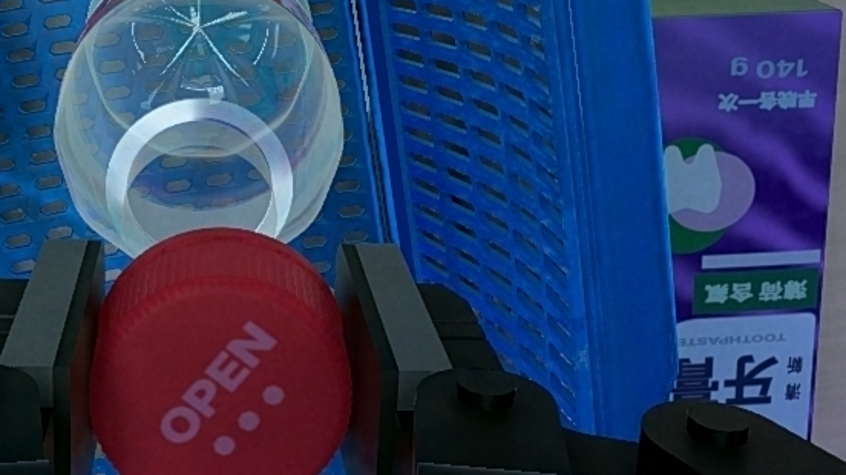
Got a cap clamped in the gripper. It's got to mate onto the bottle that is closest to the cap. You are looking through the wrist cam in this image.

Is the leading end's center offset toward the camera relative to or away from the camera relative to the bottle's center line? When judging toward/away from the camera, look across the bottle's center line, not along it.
Toward
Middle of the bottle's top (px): (199, 190)
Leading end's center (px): (219, 344)
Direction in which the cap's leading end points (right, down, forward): [-0.03, -0.24, 0.97]
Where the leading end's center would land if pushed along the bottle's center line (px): (213, 160)
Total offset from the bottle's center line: 6 mm
